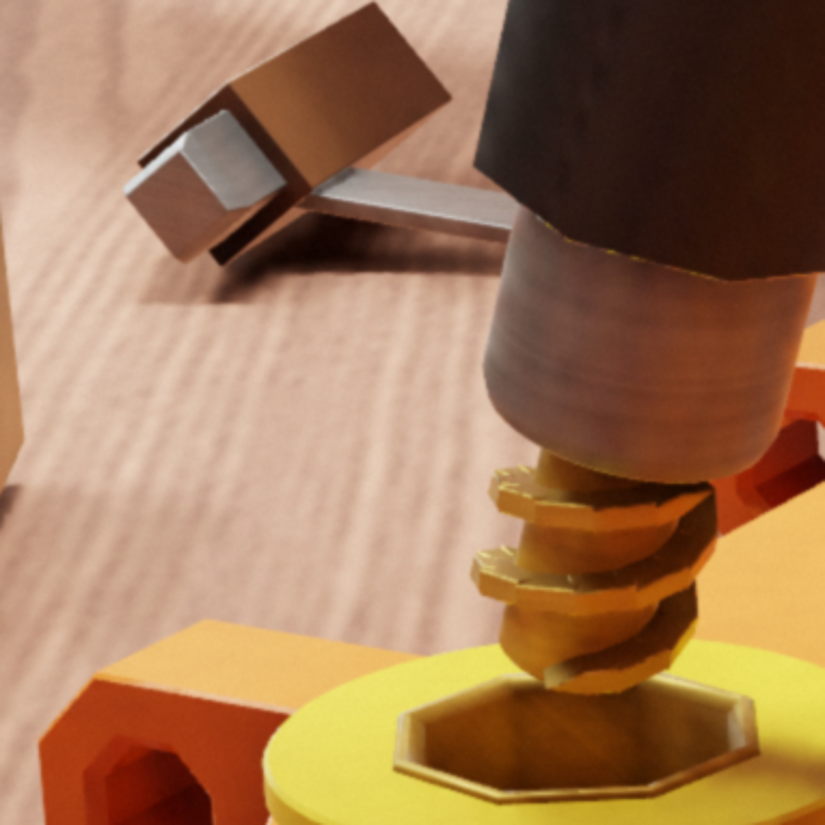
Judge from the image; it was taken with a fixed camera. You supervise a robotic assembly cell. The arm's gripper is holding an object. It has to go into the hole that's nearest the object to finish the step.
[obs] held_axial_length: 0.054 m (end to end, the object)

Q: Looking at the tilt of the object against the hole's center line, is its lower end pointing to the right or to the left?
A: Left

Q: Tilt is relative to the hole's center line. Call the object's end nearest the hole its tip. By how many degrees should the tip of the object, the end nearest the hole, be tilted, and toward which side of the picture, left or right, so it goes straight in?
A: 15° to the right

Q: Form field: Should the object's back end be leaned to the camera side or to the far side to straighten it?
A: The back end should be leaned 10° to the far side.

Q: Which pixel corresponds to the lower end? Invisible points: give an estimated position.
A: (569, 655)

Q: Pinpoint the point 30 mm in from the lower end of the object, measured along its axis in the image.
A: (687, 151)

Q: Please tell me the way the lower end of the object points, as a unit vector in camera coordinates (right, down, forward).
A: [-0.18, 0.91, 0.37]

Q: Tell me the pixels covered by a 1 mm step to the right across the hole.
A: 18.5

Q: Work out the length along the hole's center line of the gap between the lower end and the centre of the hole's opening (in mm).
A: 4.2 mm

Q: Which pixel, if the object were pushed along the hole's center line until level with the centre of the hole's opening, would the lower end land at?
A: (574, 728)

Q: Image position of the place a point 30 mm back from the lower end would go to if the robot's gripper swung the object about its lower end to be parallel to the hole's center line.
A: (536, 112)
